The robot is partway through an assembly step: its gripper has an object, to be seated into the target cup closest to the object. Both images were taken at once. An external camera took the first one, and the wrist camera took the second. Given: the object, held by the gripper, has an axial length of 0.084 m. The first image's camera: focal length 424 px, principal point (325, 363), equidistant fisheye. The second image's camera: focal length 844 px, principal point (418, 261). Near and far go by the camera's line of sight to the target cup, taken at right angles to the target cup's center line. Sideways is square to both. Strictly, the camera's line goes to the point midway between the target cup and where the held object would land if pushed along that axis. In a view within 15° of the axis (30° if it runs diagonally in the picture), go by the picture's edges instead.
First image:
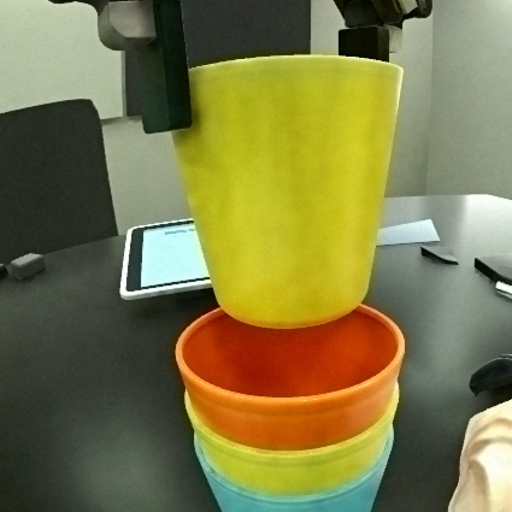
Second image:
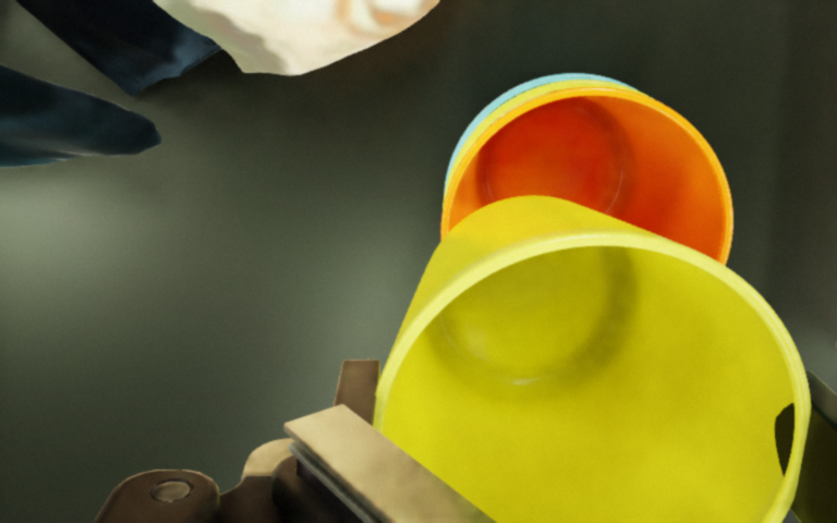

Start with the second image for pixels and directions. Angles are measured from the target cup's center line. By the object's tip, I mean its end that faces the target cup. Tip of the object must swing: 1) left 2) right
2
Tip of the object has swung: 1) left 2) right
1
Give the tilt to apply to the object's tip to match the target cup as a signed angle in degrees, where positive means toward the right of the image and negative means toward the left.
+3.7°
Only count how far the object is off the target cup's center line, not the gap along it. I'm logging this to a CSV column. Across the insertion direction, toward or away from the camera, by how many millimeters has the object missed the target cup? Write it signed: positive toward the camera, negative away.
-9.7
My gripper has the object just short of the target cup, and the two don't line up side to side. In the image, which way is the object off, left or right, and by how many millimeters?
Left, 20.2 mm
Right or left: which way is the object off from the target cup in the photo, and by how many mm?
Left, 20.2 mm
